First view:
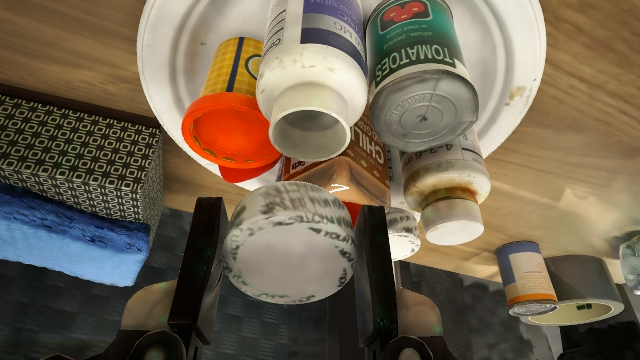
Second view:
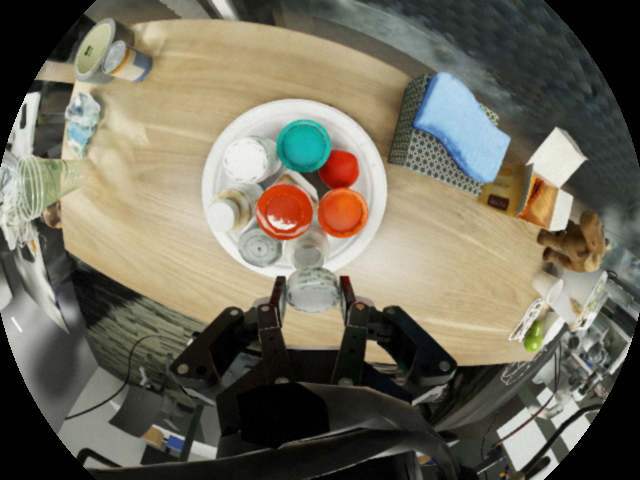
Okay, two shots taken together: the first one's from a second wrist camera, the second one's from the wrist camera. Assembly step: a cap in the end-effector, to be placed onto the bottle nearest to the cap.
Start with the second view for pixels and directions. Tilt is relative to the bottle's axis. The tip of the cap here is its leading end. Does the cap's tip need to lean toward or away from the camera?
It needs to lean away from the camera.
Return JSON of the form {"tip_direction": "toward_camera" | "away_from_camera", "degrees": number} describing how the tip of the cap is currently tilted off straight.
{"tip_direction": "toward_camera", "degrees": 19.3}
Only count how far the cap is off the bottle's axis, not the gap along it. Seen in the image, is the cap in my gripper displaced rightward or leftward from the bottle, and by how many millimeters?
Rightward, 4.2 mm
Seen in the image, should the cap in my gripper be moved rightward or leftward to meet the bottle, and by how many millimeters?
Leftward, 4.2 mm
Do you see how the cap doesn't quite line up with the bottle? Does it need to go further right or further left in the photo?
It needs to go further left.
